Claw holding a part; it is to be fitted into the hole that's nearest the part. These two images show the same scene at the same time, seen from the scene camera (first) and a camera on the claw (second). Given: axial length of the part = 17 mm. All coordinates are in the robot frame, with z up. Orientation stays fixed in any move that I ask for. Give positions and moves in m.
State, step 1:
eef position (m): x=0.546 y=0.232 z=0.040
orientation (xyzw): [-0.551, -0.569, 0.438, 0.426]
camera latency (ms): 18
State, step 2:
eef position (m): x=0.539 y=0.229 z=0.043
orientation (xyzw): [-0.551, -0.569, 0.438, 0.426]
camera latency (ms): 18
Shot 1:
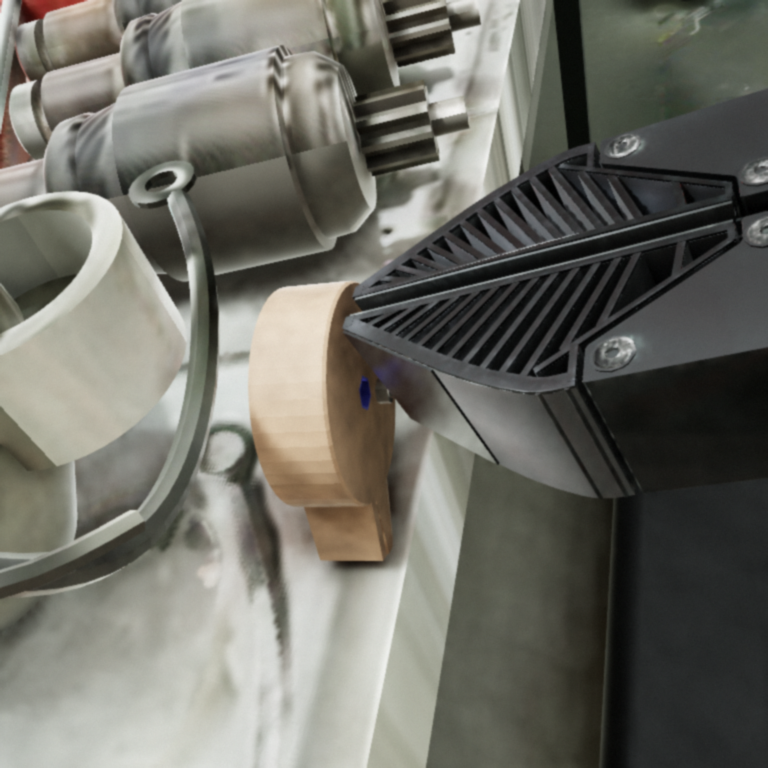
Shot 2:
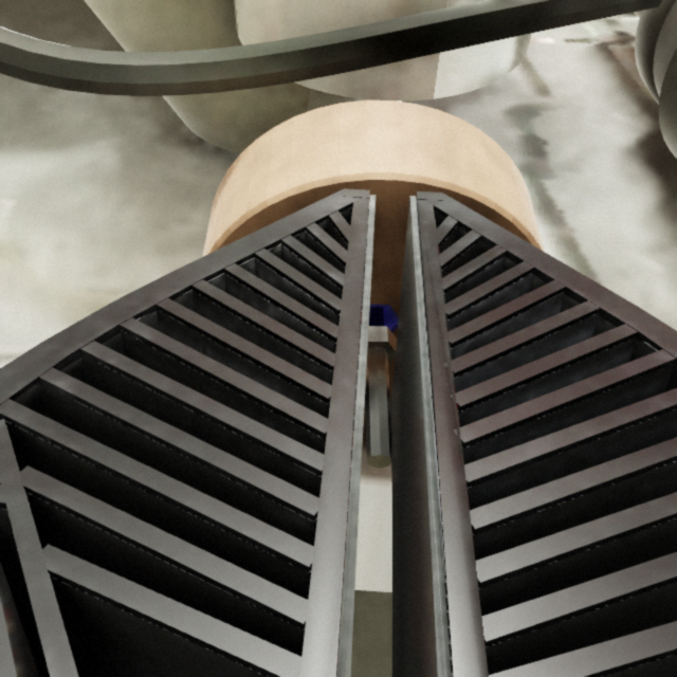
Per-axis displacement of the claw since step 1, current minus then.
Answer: x=-0.007 y=-0.003 z=0.003
